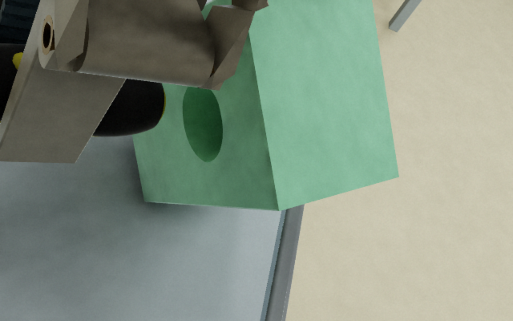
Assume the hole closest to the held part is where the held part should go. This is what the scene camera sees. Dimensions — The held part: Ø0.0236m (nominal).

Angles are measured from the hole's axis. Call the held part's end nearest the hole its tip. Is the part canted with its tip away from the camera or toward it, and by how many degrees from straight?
Tip away from the camera, 6°
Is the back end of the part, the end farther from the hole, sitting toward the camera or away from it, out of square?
Toward the camera
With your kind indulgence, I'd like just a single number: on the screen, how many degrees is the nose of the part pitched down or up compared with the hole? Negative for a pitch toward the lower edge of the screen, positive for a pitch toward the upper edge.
-13°
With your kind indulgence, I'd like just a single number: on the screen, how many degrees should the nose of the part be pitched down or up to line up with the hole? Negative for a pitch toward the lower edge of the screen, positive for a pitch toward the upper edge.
+13°
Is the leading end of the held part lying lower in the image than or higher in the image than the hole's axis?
Higher
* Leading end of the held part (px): [160, 104]
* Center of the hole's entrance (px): [201, 121]
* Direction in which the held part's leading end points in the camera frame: [0.77, 0.06, 0.64]
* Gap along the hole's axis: 13.6 mm
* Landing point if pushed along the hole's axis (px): [199, 99]
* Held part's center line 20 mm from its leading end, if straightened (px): [97, 113]
